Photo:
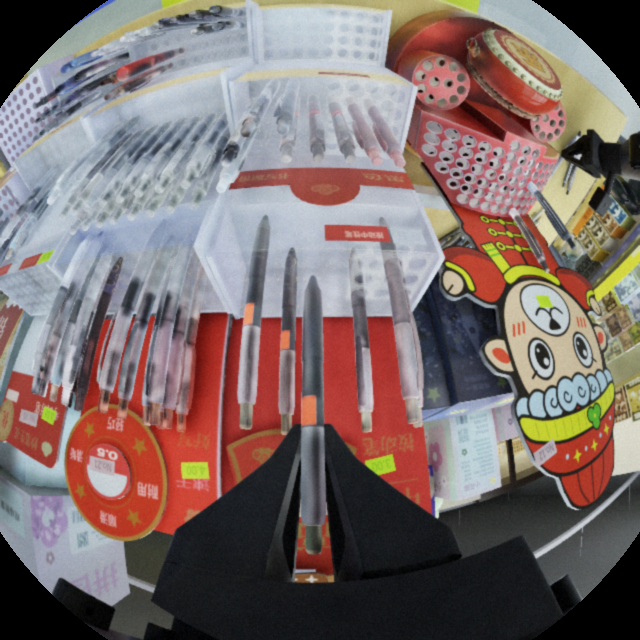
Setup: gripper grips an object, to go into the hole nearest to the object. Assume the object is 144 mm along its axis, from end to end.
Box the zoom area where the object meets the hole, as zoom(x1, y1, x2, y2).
zoom(270, 240, 370, 340)
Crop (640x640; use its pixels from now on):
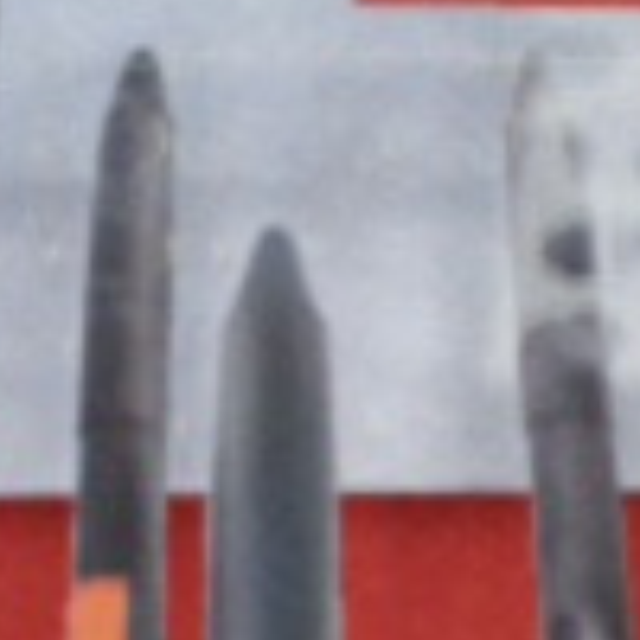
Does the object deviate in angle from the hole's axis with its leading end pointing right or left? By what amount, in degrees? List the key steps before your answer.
Leading end at [274, 233]
30 mm back along its center line: [273, 484]
If it were straight, that would be at [279, 508]
The difference has a component of 5.9 px left
At about 11.84 px/mm, that's 5.9 / 11.84 = 0.5 mm
Its rear end leans asin(0.5 / 30) = 1° that way, so its leading end points right
Answer: Right, 1°
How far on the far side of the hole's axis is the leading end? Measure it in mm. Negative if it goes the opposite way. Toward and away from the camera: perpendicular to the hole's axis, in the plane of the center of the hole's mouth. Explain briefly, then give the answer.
Leading end at [274, 233], hole at [275, 144]
Gap along the axis ≈ 9.1 mm
Pushed straight in, it lands at [273, 162]
Its miss has a component of 17.2 px away from the camera
Scale that way ≈ 6.77 px/mm
Offset = 17.2 / 6.77 = 2.5 mm
Answer: 2.5
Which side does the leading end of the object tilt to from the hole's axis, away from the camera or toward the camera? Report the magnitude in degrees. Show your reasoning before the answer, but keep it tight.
If it were straight, the object would be seen about 51° from end-on
It's seen about 44° from end-on
Its rear end leans 51 - 44 = 7° toward the camera, so its leading end points away from the camera
Answer: Away, 7°
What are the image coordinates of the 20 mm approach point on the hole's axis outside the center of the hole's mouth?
[278, 309]
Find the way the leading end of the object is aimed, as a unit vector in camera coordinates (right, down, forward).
[-0.01, -0.80, 0.59]
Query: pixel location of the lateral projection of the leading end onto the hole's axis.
[276, 216]
